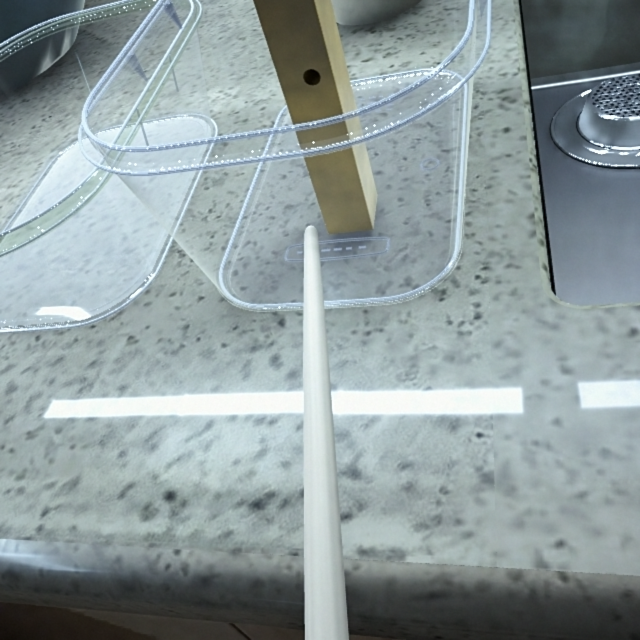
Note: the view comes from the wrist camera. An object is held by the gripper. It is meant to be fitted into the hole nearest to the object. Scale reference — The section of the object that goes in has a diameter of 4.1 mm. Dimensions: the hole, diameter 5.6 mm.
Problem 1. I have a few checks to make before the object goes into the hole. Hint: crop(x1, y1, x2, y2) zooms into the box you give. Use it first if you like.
crop(110, 0, 460, 350)
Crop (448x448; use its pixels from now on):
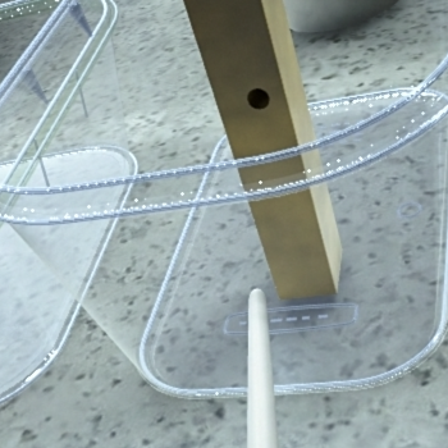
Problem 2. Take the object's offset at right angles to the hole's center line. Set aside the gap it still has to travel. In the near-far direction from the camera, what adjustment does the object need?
Move it nearer the camera.
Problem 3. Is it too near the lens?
No
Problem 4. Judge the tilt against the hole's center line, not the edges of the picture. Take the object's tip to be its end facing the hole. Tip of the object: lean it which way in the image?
Right
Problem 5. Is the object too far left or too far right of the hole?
right
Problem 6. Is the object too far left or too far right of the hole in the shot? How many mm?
Right, 10.2 mm
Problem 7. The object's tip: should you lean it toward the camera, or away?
toward
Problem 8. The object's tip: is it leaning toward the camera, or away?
away
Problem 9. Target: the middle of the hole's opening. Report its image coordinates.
x=258, y=99
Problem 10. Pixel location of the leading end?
x=257, y=292
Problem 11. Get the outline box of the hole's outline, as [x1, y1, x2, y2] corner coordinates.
[247, 88, 269, 109]
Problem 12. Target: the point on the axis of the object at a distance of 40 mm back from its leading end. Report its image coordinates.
x=262, y=417
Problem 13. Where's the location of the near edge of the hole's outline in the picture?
x=260, y=88
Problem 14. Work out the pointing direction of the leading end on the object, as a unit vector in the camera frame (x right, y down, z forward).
[-0.03, -0.65, 0.76]
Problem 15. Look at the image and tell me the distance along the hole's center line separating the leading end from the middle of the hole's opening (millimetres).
61.9 mm
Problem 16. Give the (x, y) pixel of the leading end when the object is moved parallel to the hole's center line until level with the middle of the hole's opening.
x=291, y=134
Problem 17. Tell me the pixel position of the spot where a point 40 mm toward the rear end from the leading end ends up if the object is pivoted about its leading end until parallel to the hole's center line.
x=225, y=440
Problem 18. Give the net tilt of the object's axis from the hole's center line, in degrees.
12.9°
